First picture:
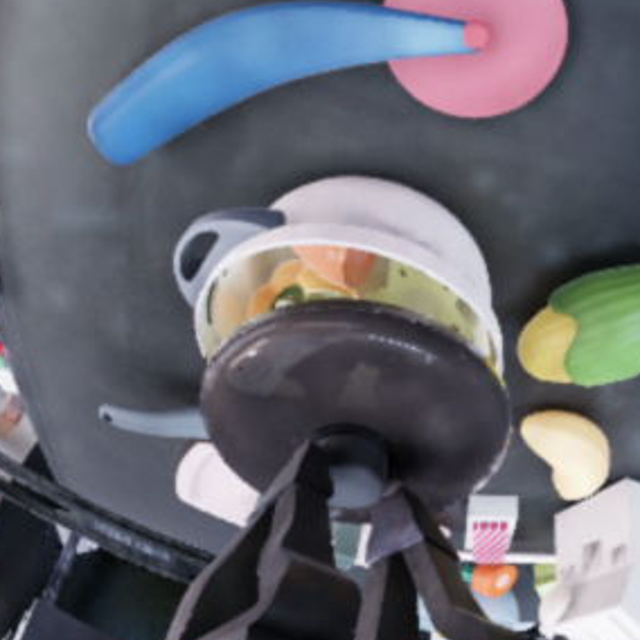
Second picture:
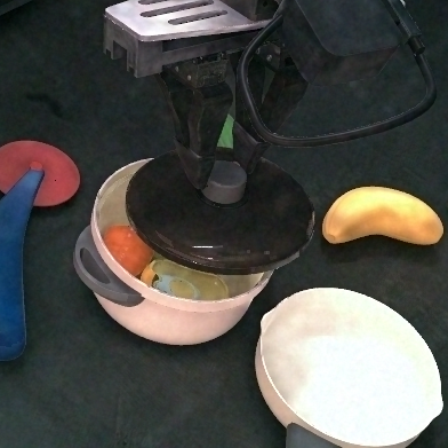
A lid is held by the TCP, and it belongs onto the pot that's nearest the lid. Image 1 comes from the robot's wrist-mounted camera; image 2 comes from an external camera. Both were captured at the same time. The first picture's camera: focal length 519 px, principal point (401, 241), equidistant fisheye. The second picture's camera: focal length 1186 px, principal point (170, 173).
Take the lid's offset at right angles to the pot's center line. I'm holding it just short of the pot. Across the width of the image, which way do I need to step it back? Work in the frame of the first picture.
To the left.
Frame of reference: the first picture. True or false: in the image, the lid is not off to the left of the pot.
True
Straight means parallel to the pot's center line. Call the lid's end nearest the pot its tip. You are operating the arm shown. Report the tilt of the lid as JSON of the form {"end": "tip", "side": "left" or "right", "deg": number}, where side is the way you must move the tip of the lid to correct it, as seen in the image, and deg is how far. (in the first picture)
{"end": "tip", "side": "right", "deg": 3}
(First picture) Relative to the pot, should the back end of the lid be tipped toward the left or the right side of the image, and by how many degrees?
Toward the left side, 3 degrees
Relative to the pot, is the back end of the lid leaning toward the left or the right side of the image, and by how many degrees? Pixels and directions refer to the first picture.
Toward the right side, 3 degrees
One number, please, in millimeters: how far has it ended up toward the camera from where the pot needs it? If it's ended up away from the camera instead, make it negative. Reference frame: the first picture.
-13.1 mm
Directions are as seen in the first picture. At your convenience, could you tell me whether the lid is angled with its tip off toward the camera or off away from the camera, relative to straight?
Away
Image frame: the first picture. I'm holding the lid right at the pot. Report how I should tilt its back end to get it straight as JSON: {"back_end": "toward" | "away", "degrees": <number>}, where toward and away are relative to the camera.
{"back_end": "away", "degrees": 10}
